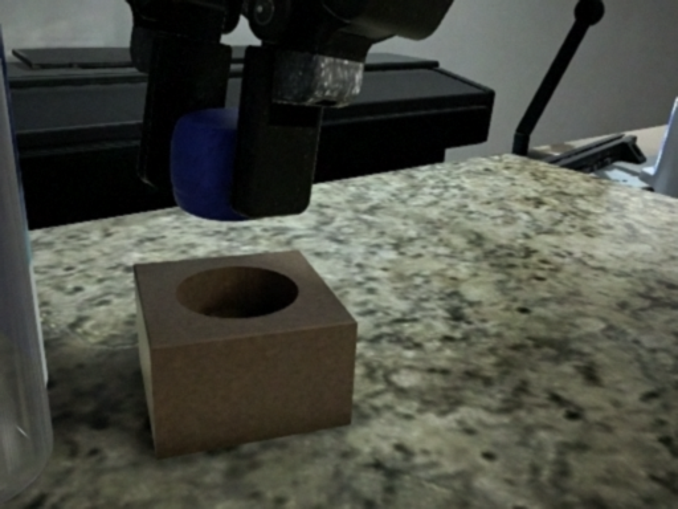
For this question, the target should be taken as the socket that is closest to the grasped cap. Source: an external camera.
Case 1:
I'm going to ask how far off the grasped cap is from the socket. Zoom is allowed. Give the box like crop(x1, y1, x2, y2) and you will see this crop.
crop(110, 70, 410, 370)
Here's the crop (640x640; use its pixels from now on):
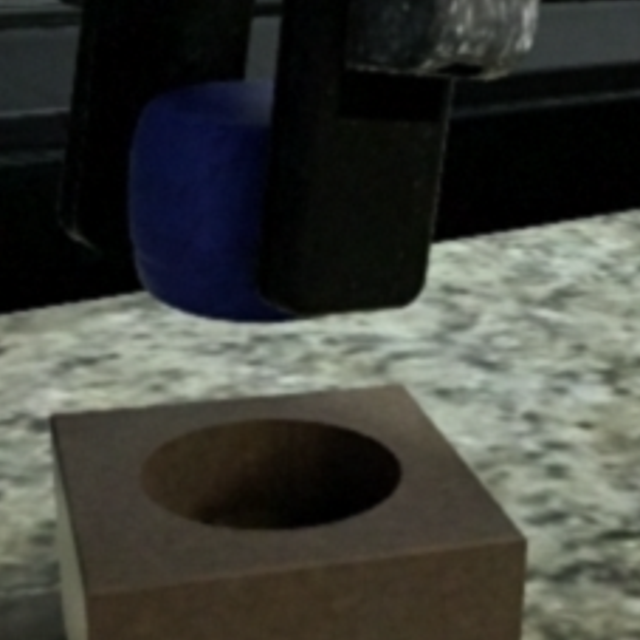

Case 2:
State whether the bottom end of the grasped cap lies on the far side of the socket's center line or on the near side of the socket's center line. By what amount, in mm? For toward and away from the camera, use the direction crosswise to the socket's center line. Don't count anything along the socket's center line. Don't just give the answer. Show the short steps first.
Bottom at (264, 285), socket at (272, 470)
Gap along the axis ≈ 21.6 mm
Pushed straight in, it lands at (266, 445)
Its miss has a component of 24.3 px to the far side
Scale that way ≈ 3.29 px/mm
Offset = 24.3 / 3.29 = 7.4 mm
Final answer: 7.4 mm to the far side

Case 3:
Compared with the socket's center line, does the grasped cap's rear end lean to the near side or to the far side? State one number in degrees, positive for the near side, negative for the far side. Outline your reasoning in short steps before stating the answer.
Bottom at (264, 285)
20 mm back along its center line: (261, 124)
If it were straight, that would be at (262, 123)
The difference has a component of 0.6 px to the near side
At about 1.72 px/mm, that's 0.6 / 1.72 = 0.3 mm
Its rear end leans asin(0.3 / 20) = 1° that way, so its bottom points to the far side
Final answer: +1

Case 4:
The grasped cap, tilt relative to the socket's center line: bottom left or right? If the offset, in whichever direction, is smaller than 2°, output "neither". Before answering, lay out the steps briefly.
Bottom at (264, 285)
20 mm back along its center line: (261, 124)
If it were straight, that would be at (262, 123)
The difference has a component of 1.3 px left
At about 8.56 px/mm, that's 1.3 / 8.56 = 0.2 mm
Its rear end leans asin(0.2 / 20) = 1° that way, so its bottom points right
Final answer: neither

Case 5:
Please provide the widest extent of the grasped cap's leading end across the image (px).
244

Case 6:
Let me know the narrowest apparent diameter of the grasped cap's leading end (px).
78

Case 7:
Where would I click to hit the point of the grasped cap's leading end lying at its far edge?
(264, 249)

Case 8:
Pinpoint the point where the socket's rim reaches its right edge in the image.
(401, 467)

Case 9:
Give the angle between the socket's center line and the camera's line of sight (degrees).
65

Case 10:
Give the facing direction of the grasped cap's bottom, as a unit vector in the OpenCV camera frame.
[-0.04, 0.92, 0.39]

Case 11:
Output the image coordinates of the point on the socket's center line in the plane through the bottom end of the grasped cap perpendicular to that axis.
(271, 304)
